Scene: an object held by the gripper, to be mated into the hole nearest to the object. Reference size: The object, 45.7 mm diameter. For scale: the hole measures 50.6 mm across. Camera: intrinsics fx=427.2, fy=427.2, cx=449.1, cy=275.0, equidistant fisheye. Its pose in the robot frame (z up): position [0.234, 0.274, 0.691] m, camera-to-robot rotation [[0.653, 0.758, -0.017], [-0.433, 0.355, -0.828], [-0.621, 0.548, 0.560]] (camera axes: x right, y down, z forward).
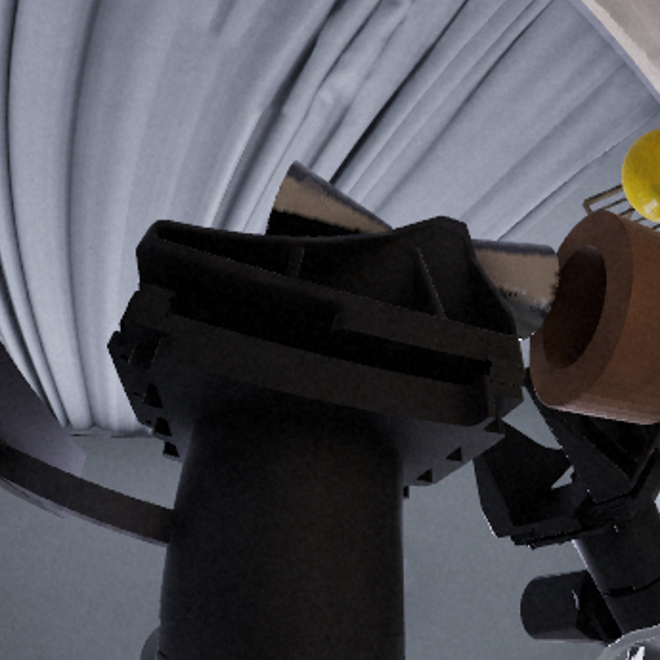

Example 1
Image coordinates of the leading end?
(530, 292)
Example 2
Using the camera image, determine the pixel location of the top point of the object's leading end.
(545, 244)
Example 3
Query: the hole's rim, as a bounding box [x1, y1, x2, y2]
[543, 245, 606, 369]
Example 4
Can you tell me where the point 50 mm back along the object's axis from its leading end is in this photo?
(428, 257)
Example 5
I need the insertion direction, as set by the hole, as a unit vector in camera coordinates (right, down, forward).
[0.95, 0.28, 0.14]
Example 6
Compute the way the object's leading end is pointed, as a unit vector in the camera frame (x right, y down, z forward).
[0.91, 0.31, 0.29]
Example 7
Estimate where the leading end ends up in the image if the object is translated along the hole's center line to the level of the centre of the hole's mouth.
(546, 297)
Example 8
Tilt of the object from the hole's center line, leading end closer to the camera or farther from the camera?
farther
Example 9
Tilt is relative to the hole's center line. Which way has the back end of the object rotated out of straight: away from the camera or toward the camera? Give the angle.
Toward the camera, 8.5°
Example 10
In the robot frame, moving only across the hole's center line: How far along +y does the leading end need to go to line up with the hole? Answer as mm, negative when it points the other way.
23.2
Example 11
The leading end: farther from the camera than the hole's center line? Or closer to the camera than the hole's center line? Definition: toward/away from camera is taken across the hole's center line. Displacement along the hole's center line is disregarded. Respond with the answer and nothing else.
farther
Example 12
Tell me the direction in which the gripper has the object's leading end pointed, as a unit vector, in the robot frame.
[0.82, -0.52, -0.23]
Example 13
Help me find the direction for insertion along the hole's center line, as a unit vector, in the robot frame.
[0.83, -0.43, -0.36]
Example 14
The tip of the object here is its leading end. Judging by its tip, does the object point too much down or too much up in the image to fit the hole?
down
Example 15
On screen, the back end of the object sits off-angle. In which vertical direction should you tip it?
Down
